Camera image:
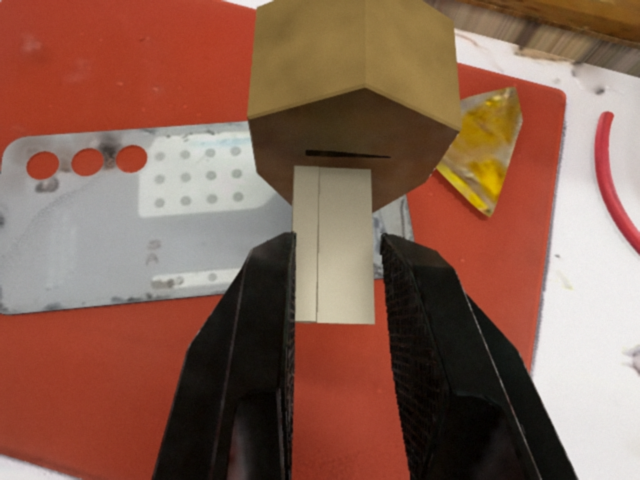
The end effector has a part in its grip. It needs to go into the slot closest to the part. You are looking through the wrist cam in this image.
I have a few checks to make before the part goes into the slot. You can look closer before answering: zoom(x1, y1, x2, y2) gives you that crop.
zoom(200, 110, 490, 400)
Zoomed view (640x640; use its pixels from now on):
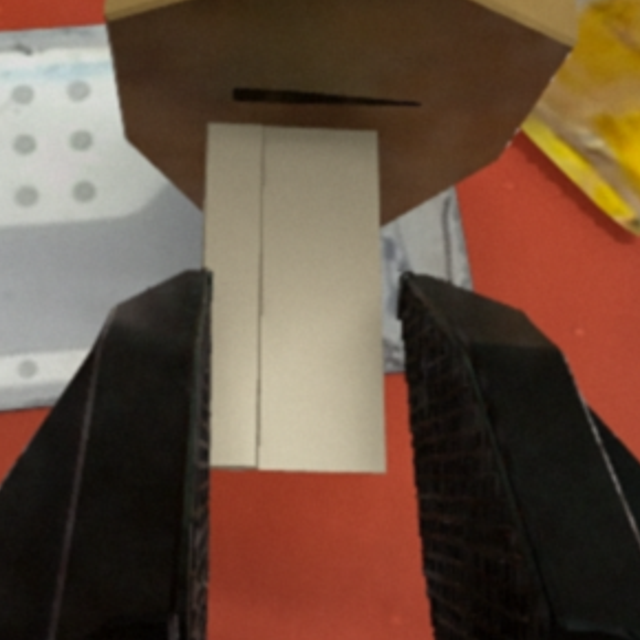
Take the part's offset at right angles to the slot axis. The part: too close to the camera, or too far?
Too far
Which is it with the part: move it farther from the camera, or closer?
Move it closer to the camera, 3.2 mm.
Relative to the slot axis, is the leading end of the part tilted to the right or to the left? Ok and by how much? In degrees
left, 1 deg
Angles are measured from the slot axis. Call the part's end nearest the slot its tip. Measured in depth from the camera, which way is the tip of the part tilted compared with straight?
Away from the camera
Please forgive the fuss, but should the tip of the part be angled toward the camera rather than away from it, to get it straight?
Yes
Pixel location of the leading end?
(292, 128)
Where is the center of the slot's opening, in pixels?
(327, 99)
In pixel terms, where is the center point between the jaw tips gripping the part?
(291, 288)
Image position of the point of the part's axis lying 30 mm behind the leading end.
(290, 384)
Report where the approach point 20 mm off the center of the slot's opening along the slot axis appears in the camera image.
(325, 269)
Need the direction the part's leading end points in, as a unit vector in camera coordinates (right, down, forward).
[0.02, -0.94, 0.33]
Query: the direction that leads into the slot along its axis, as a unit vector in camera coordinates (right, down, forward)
[0.03, -0.95, 0.30]
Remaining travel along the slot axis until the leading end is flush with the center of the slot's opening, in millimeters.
1.9 mm
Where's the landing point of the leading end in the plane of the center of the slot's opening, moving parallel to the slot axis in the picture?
(292, 112)
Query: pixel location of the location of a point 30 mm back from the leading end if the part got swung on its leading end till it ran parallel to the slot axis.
(287, 386)
